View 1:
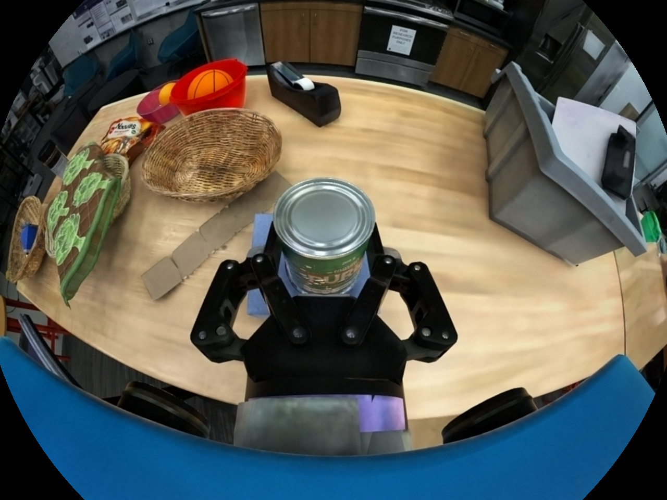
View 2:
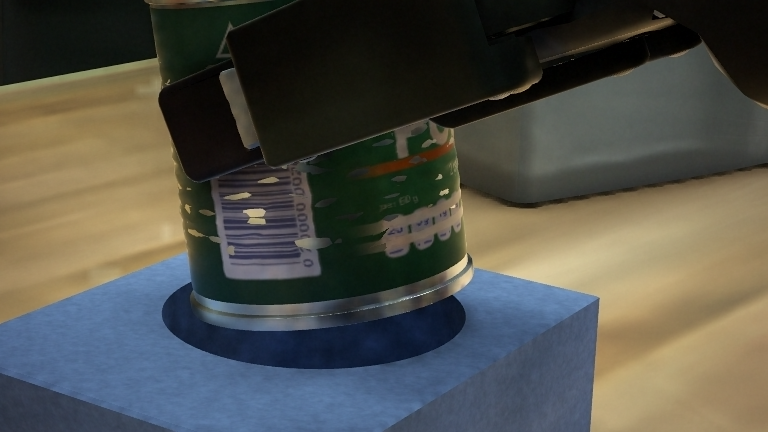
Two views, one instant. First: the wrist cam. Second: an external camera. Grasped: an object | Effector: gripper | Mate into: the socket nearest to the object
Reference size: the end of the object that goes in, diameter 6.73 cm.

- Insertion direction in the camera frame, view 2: [-0.03, 0.95, 0.30]
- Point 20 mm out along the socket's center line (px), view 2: (315, 231)
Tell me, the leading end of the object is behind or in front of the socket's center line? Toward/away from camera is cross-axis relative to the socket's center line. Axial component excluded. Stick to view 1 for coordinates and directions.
In front
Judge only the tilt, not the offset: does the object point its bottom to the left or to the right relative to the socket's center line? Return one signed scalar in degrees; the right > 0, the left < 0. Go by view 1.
1
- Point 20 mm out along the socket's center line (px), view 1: (323, 255)
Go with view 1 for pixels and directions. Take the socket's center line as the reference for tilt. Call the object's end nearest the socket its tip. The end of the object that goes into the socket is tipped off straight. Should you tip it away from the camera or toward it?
away
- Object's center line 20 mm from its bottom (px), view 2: (322, 206)
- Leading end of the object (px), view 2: (332, 288)
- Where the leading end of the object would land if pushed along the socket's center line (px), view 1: (323, 266)
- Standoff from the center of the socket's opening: 6.5 mm
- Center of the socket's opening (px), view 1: (323, 262)
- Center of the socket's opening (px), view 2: (314, 310)
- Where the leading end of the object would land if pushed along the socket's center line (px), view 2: (332, 314)
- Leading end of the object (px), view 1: (323, 264)
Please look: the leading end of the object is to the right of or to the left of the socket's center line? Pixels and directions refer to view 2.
Right
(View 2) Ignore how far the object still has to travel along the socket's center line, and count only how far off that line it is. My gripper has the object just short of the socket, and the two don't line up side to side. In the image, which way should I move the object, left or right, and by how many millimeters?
Left, 4.3 mm
